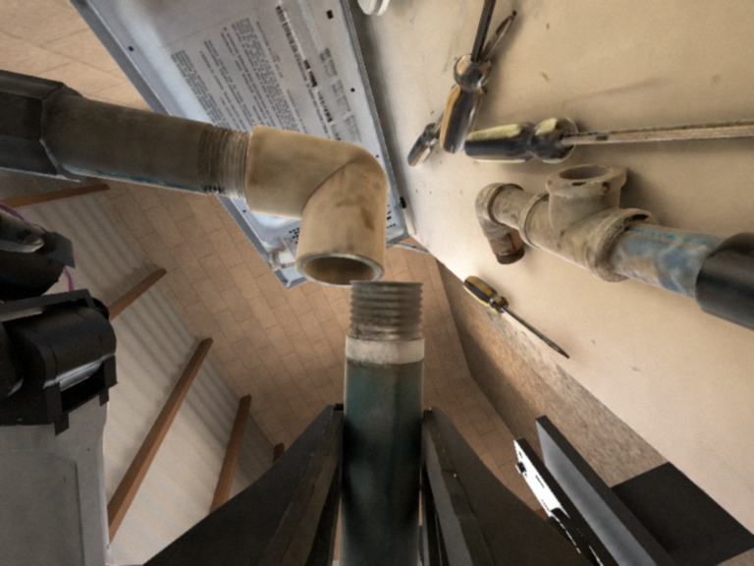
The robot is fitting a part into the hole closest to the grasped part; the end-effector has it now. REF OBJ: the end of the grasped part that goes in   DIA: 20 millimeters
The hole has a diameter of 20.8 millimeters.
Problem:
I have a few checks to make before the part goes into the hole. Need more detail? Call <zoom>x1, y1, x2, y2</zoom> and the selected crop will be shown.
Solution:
<zoom>160, 126, 600, 566</zoom>
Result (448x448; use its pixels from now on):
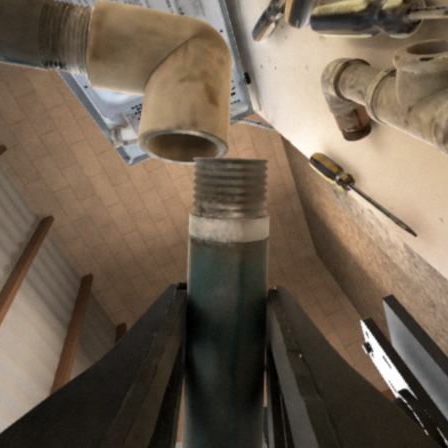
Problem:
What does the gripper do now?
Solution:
Tilt the part's rear end 2° left and 21° towards the camera, pivoting on its leading end. Shift the part 13.6 mm left and 11.1 mm away from the camera. Then push it straight in.
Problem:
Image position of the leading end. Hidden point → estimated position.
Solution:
[230, 158]
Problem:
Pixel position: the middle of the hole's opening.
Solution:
[183, 149]
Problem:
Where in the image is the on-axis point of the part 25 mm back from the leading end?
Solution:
[228, 252]
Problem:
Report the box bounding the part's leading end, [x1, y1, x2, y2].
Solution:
[193, 157, 268, 159]
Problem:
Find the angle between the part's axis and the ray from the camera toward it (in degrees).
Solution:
89
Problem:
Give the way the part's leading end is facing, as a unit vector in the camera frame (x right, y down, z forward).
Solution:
[0.03, -1.00, 0.01]
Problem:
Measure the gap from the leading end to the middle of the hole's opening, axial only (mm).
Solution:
6.4
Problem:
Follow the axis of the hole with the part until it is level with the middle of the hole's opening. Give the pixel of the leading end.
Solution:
[231, 136]
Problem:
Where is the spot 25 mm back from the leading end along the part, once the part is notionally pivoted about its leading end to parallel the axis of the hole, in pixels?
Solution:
[227, 255]
